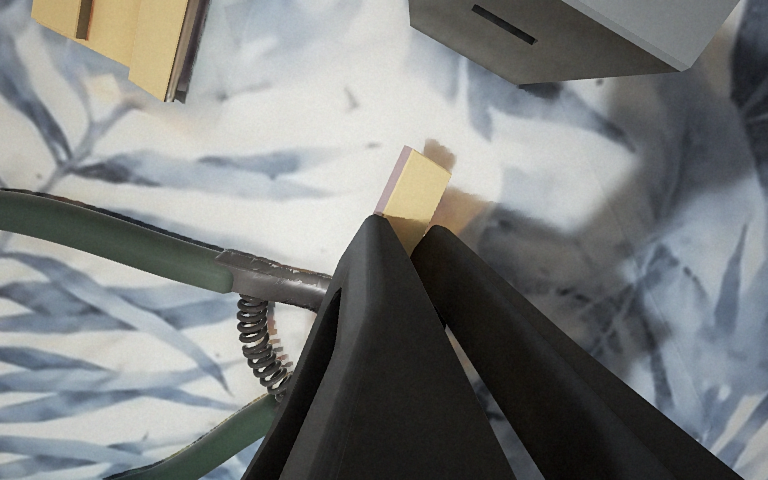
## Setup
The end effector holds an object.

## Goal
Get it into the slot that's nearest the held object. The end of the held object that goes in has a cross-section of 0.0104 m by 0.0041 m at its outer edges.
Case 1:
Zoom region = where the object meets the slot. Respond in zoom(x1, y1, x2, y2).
zoom(280, 0, 620, 340)
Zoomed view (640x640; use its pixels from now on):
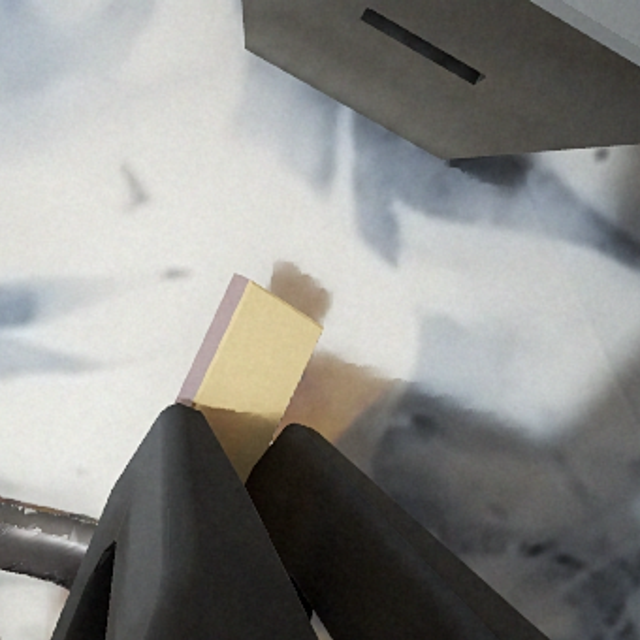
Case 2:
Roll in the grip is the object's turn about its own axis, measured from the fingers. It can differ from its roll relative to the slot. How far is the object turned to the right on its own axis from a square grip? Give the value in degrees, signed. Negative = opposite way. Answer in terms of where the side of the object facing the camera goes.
9
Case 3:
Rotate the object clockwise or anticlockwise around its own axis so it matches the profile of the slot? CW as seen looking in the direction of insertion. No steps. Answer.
anticlockwise
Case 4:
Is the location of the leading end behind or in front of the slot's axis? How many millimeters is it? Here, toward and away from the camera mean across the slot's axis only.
behind, 6.5 mm
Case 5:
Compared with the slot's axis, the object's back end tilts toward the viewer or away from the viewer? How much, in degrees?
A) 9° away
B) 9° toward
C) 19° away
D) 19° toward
B
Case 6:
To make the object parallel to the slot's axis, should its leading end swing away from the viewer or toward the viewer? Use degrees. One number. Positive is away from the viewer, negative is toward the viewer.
-9
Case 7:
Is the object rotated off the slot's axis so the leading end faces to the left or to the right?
left
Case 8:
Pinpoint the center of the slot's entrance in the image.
[423, 47]
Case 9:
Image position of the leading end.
[284, 295]
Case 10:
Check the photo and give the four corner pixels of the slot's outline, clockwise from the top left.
[367, 6], [491, 78], [474, 85], [359, 18]
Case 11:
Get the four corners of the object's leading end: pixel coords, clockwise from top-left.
[234, 272], [251, 278], [333, 318], [312, 310]
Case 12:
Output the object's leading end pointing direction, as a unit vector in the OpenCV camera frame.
[0.41, -0.89, -0.20]
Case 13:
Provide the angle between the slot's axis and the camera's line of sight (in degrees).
78°
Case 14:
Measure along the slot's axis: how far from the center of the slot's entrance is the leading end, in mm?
22.9 mm
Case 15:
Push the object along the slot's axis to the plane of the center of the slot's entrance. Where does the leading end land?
[411, 62]
